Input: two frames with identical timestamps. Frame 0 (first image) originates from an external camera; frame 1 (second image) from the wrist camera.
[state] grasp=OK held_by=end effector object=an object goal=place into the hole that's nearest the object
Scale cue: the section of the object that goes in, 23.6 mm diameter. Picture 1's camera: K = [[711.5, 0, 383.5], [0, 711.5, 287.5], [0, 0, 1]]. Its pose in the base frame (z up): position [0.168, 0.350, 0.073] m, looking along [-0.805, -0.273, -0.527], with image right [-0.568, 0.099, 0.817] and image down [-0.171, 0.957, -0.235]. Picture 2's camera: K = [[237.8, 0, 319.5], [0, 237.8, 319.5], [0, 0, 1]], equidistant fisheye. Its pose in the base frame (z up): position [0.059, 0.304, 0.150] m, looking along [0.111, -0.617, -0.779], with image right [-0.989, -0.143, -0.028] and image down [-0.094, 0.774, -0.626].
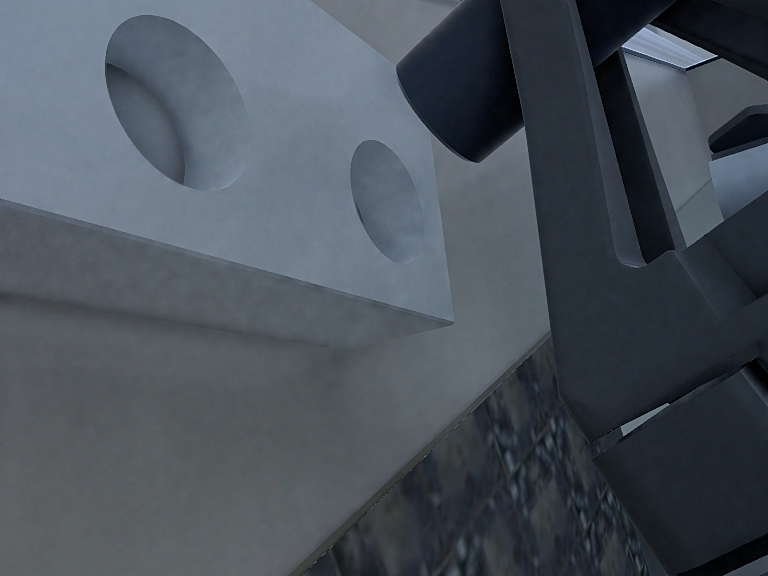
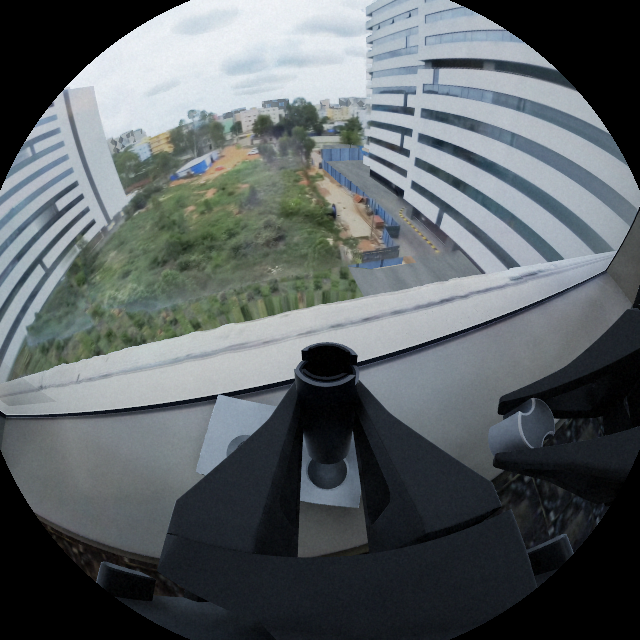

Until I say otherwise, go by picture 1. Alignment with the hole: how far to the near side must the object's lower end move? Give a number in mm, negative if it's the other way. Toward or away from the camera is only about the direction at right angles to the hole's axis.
5.0

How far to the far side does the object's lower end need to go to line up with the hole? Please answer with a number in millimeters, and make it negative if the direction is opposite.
-5.0

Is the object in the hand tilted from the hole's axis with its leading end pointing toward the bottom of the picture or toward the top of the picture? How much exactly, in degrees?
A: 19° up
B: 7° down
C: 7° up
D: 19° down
D

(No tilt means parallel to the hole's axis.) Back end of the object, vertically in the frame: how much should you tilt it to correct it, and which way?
19°, down

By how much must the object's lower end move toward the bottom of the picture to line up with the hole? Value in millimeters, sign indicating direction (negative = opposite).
11.7

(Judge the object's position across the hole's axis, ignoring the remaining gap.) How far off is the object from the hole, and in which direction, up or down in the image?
11.7 mm up

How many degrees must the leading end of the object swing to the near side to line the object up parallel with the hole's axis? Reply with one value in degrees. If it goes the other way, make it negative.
-7

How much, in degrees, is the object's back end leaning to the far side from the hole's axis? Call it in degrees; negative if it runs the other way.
7

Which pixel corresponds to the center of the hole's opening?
(389,201)

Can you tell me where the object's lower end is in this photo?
(437,115)

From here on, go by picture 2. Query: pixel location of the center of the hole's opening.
(327,469)

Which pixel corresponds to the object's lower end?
(328,445)

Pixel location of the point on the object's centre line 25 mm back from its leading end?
(327,419)

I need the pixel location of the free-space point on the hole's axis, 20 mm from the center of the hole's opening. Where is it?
(327,467)

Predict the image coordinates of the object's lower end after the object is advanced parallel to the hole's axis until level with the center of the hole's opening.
(328,448)

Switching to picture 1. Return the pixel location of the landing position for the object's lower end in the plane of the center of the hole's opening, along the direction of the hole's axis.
(379,139)

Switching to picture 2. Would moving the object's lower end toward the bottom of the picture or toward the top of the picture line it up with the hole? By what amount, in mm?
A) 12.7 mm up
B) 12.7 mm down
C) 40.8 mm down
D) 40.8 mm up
B

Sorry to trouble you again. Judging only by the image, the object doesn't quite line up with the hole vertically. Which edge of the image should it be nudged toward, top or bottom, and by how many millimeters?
Bottom, 12.7 mm
